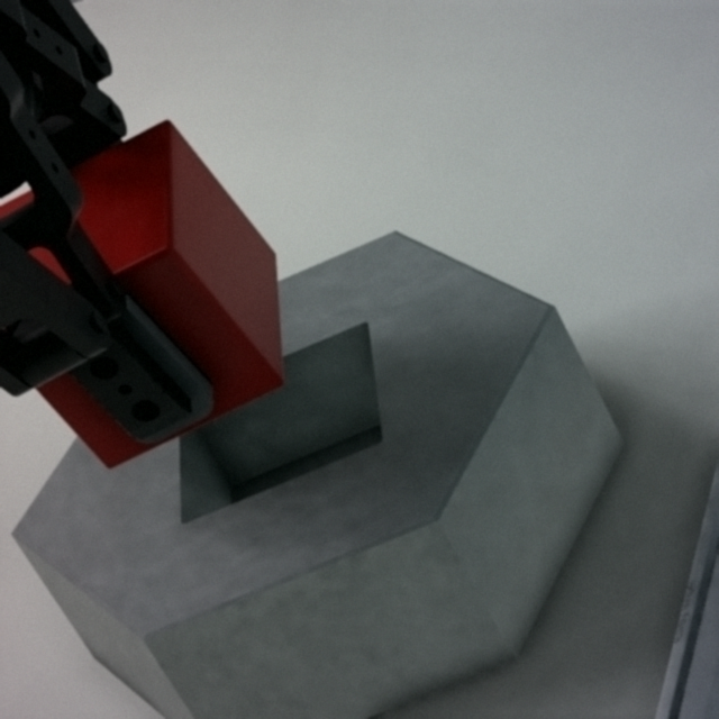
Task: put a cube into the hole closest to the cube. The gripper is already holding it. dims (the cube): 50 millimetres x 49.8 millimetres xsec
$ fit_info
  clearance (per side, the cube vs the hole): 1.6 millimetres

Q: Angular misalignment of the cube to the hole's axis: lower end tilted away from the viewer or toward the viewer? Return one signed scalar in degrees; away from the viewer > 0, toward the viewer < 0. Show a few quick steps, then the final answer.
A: Lower end at x=194, y=361
30 mm back along its center line: x=126, y=281
If it were straight, that would be at x=138, y=267
The difference has a component of 4.8 px toward the viewer
At about 1.96 px/mm, that's 4.8 / 1.96 = 2.4 mm
Its rear end leans asin(2.4 / 30) = 5° that way, so its lower end points away from the viewer
Answer: 5
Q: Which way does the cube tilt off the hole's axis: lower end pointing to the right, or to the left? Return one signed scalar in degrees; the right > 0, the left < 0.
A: 8
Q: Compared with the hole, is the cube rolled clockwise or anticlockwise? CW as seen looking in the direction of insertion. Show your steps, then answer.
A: Across its lower end, its midline runs from x=108, y=403 to x=282, y=318
Matched to the hole, that would run from x=109, y=407 to x=281, y=314
So it's rolled about 4° clockwise
Answer: clockwise
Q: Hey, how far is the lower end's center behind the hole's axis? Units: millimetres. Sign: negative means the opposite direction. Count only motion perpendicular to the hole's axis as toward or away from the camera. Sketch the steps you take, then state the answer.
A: Lower end at x=194, y=361, hole at x=276, y=420
Gap along the axis ≈ 20.1 mm
Pushed straight in, it lands at x=231, y=422
Its miss has a component of 21.7 px away from the viewer
Scale that way ≈ 2.12 px/mm
Offset = 21.7 / 2.12 = 10.2 mm
Answer: 10.2
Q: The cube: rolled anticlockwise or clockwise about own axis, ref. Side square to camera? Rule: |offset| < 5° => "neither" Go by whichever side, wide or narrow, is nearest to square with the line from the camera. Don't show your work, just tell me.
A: clockwise
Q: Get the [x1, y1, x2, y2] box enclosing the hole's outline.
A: [178, 320, 383, 525]
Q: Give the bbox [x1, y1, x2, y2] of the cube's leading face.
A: [108, 253, 286, 472]
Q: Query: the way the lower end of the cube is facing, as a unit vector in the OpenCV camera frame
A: [0.50, 0.63, 0.59]
